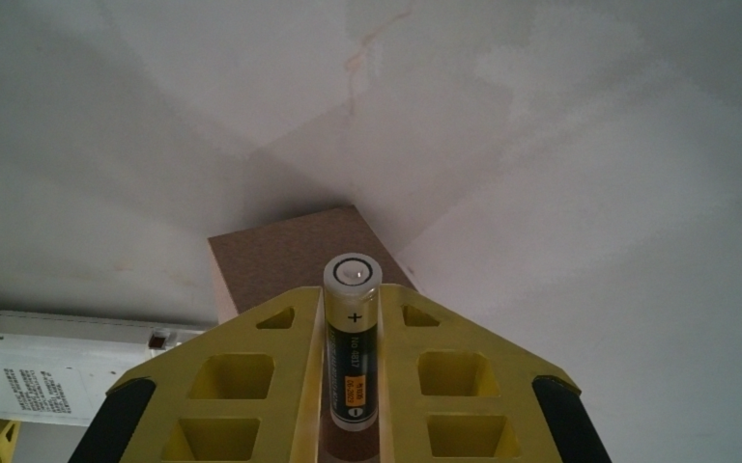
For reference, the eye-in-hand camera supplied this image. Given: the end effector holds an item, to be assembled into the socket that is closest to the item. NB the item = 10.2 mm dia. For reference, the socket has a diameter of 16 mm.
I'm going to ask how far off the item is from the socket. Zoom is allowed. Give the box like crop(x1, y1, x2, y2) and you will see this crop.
crop(220, 243, 440, 463)
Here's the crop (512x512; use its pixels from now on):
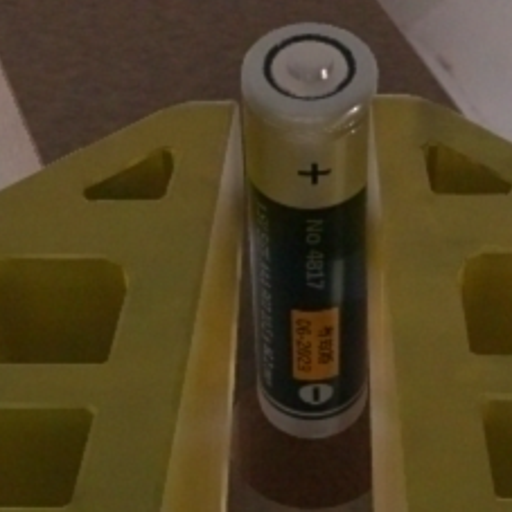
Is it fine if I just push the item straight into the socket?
Not yet. Swing the item's rear end 4.0° away from the camera, pivoting on its leading end. Then push it straight in.
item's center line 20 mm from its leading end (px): (311, 262)
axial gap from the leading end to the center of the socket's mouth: 3.4 mm
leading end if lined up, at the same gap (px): (312, 412)
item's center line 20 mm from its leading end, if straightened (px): (318, 249)
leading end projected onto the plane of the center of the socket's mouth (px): (312, 416)
